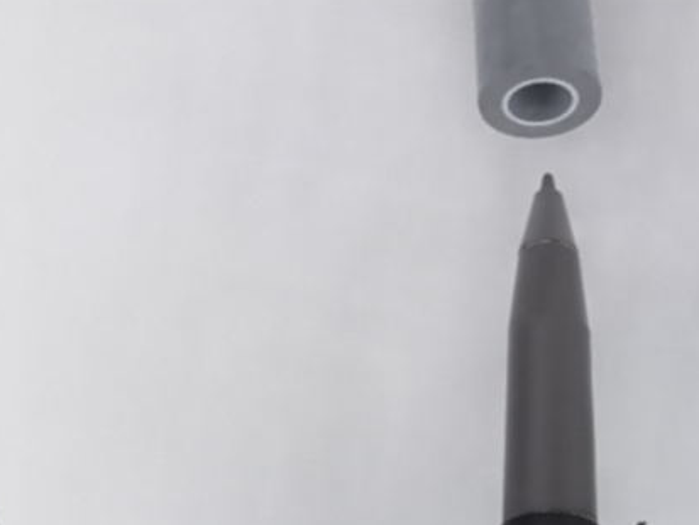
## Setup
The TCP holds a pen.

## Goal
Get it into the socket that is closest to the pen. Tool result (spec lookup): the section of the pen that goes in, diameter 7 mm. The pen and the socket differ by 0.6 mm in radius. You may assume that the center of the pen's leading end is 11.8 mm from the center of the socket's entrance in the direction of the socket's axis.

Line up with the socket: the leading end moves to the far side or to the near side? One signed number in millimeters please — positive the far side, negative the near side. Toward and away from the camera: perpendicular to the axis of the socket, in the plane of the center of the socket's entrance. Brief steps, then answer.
Leading end at (547, 173), socket at (540, 102)
Gap along the axis ≈ 11.8 mm
Pushed straight in, it lands at (540, 88)
Its miss has a component of 14.0 px to the near side
Scale that way ≈ 4.99 px/mm
Offset = 14.0 / 4.99 = 2.8 mm
Answer: 2.8
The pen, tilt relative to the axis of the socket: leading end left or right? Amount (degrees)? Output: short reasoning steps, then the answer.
Leading end at (547, 173)
30 mm back along its center line: (549, 404)
If it were straight, that would be at (569, 418)
The difference has a component of 18.7 px left
At about 9.51 px/mm, that's 18.7 / 9.51 = 2.0 mm
Its rear end leans asin(2.0 / 30) = 4° that way, so its leading end points right
Answer: Right, 4°
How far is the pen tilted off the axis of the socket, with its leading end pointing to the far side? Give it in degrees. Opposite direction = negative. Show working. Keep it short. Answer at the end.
If it were straight, the pen would be seen about 59° from end-on
It's seen about 50° from end-on
Its rear end leans 59 - 50 = 9° to the near side, so its leading end points to the far side
Answer: 9
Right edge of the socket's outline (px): (572, 99)
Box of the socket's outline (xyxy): [507, 82, 572, 122]
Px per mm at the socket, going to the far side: 4.9
